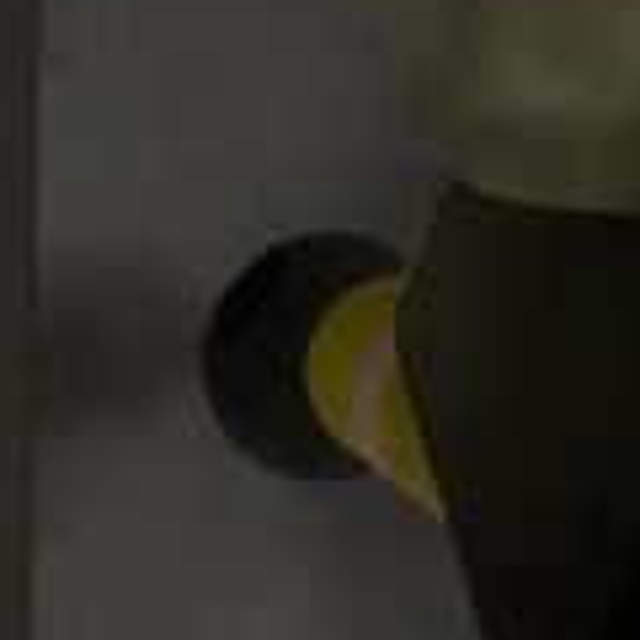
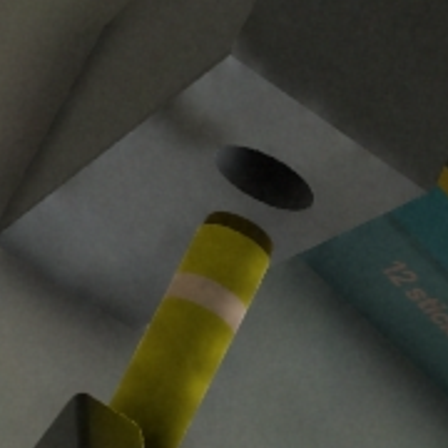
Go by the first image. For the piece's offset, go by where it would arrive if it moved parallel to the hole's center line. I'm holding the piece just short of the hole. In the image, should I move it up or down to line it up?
down

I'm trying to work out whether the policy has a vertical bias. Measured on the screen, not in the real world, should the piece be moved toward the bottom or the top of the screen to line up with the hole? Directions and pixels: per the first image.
Bottom

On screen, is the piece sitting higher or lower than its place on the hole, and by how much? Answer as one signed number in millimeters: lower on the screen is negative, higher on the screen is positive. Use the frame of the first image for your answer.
+1.8 mm
